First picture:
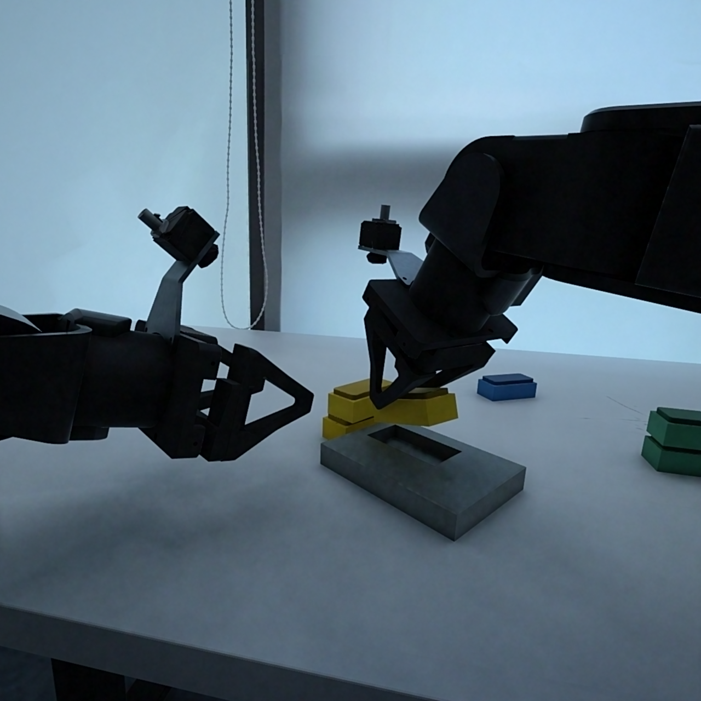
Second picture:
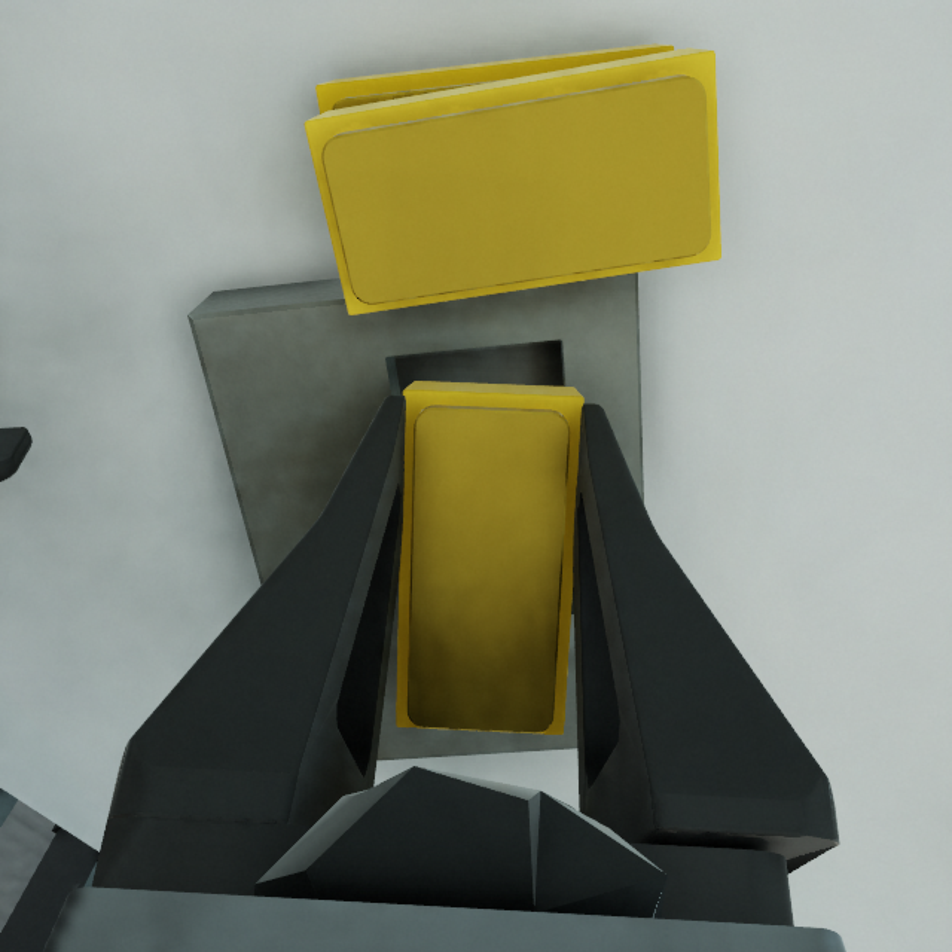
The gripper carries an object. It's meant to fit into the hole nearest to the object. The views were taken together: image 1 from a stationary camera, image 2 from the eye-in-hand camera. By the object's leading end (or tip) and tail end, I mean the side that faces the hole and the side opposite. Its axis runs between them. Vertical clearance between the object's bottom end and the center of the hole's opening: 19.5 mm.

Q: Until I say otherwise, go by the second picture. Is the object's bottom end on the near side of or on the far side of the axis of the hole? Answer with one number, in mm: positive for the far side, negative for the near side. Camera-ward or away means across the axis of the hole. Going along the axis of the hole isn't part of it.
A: 0.1

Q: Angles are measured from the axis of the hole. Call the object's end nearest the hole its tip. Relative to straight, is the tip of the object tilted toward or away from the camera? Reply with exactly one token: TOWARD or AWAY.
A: AWAY

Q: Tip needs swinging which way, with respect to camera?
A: Toward the camera.

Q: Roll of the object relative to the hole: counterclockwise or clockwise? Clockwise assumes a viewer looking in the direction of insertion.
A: clockwise

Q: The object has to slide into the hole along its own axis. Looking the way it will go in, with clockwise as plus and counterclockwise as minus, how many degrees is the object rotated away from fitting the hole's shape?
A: +8°
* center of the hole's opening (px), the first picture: (412, 443)
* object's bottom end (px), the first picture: (414, 420)
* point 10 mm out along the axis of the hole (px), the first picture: (413, 431)
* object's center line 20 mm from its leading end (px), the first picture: (411, 395)
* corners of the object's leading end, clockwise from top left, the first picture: (374, 422), (402, 414), (458, 418), (428, 426)
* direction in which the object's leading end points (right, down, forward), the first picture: [0.13, 0.99, -0.01]
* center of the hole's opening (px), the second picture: (490, 494)
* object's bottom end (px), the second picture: (487, 541)
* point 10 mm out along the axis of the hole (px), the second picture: (489, 517)
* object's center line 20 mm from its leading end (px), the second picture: (486, 570)
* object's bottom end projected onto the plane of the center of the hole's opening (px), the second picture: (489, 494)
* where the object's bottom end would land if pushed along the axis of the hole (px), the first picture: (412, 443)
